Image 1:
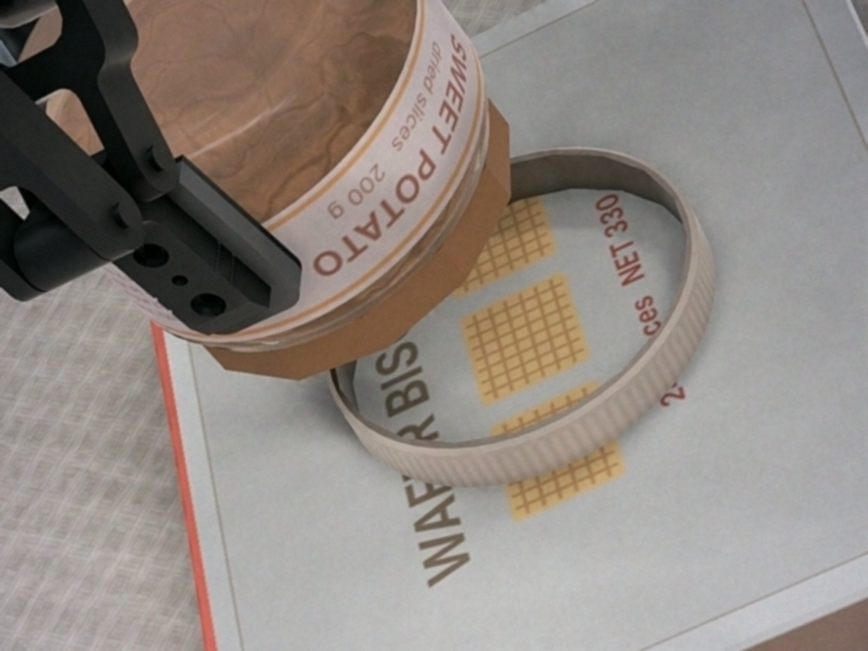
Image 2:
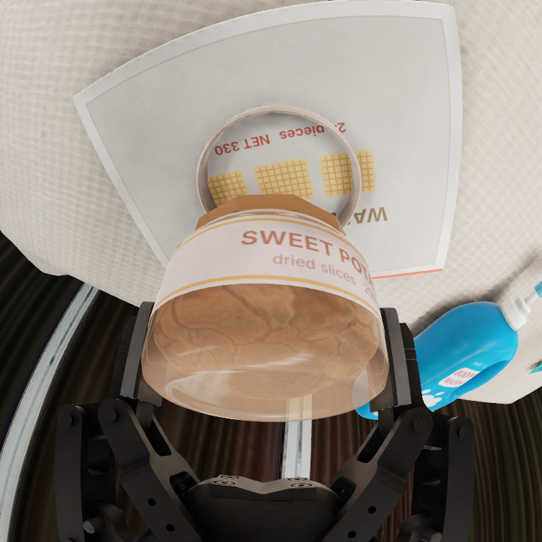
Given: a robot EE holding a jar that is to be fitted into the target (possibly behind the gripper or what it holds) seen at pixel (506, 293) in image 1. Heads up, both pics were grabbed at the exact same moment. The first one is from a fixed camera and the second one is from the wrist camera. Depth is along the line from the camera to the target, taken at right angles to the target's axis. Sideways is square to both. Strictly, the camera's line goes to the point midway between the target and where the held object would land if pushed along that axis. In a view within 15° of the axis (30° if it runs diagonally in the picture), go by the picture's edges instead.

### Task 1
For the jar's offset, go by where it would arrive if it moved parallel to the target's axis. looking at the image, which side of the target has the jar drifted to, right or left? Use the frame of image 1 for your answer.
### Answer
left
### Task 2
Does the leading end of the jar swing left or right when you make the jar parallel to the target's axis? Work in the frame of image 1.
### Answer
Left
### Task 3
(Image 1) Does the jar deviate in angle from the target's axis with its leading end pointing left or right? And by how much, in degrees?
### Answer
Right, 7°
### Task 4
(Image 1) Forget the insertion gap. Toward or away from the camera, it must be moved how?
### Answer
Toward the camera
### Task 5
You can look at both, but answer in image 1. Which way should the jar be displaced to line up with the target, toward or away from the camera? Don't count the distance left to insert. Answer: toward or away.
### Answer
toward
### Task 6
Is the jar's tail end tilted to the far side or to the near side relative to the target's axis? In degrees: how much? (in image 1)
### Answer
Near side, 1°
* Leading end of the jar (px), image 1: (346,223)
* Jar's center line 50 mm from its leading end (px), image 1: (212,65)
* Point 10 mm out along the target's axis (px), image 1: (487,260)
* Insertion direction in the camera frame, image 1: [0.40, 0.65, 0.65]
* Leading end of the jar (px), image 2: (269,263)
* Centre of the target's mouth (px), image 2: (277,190)
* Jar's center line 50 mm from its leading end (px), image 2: (264,368)
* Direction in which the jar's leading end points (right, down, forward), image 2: [0.03, -0.75, 0.66]
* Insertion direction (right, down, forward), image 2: [0.09, -0.68, 0.73]
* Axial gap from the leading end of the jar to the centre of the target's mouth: 28.3 mm
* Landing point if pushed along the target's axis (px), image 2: (274,228)
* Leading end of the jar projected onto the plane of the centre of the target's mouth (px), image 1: (403,316)
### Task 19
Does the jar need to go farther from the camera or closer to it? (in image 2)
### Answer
Closer to the camera, by 22.8 mm.
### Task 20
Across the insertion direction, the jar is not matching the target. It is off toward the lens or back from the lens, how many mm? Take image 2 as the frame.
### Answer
Back from the lens, 22.8 mm.
